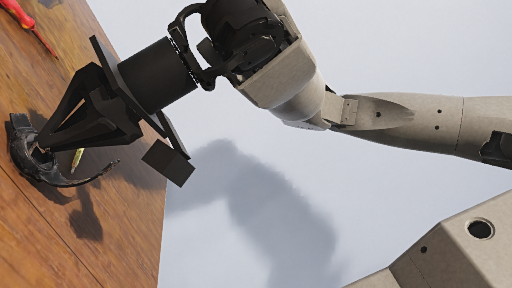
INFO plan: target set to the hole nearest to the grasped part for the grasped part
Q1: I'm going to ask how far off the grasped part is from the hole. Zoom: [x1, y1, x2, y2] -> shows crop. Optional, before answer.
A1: [0, 90, 100, 190]
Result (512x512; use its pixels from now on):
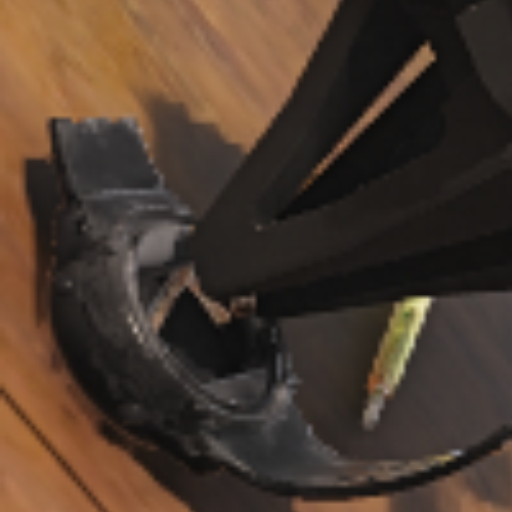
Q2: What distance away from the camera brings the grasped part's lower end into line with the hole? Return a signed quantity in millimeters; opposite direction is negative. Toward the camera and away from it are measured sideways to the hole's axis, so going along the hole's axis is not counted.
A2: -2.7
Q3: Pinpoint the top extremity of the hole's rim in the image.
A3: (156, 229)
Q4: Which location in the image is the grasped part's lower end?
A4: (215, 272)
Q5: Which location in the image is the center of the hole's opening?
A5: (209, 315)
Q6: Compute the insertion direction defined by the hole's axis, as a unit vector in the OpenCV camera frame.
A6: [-0.91, 0.42, 0.01]
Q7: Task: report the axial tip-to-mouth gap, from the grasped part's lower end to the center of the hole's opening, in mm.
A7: 3.7
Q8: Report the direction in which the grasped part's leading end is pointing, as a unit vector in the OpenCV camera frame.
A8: [-0.95, 0.31, 0.06]
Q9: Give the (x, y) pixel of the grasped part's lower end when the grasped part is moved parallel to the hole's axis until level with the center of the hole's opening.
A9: (196, 280)
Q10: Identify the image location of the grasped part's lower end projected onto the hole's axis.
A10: (227, 306)
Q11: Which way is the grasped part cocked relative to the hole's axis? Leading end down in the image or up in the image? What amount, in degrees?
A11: 5.5° up
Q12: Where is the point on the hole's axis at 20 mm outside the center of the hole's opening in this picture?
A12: (306, 270)
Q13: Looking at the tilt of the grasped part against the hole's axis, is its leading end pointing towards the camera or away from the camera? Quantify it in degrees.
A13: 4.2° away
